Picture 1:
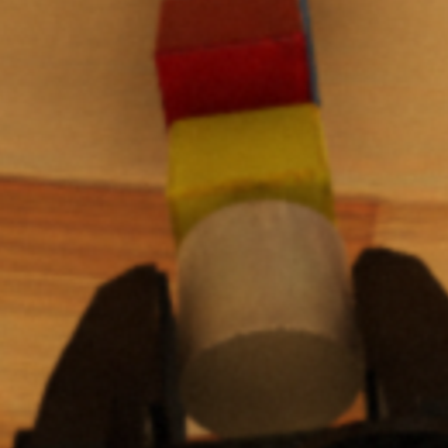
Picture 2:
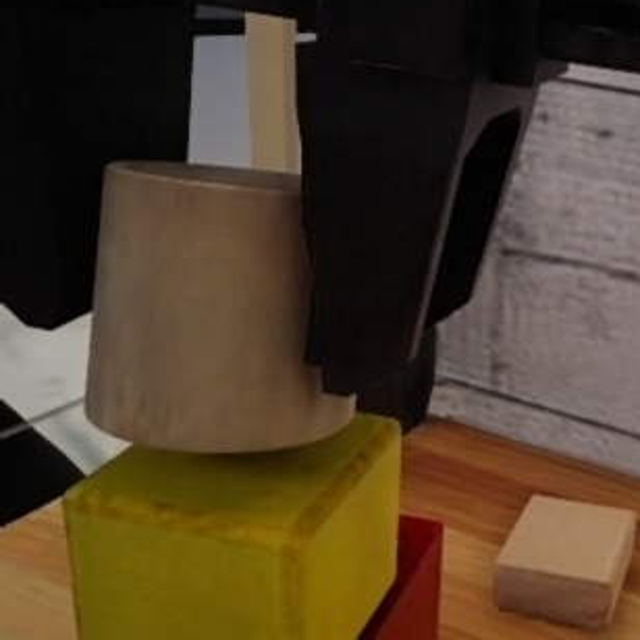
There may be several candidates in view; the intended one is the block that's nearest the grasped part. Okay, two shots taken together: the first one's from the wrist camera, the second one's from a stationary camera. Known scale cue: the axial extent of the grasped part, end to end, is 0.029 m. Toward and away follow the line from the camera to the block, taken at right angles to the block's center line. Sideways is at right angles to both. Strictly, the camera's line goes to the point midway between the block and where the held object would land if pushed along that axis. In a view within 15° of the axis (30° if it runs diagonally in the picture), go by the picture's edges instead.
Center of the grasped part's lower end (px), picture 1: (262, 260)
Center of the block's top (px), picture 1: (258, 252)
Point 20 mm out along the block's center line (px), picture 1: (263, 316)
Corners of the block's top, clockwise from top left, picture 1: (165, 194), (329, 171), (346, 307), (191, 328)
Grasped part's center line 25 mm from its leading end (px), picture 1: (269, 370)
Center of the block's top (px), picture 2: (248, 447)
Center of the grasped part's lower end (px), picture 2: (227, 410)
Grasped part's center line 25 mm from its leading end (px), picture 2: (249, 209)
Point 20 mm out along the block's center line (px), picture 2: (241, 304)
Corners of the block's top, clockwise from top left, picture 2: (53, 493), (213, 379), (402, 411), (294, 538)
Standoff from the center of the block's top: 6.9 mm
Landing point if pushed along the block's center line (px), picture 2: (230, 458)
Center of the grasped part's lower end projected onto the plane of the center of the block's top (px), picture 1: (260, 239)

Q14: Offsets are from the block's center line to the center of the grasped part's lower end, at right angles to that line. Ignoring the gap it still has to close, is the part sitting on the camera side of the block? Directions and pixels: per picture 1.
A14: Yes

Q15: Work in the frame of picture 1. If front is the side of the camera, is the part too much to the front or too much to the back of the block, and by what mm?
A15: Too much to the front, 2.8 mm.

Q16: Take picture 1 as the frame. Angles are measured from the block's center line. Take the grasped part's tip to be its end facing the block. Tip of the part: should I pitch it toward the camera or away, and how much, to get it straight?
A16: Away, 12.8°

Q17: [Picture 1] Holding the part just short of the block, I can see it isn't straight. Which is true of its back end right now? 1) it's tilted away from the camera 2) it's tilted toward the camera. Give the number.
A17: 1
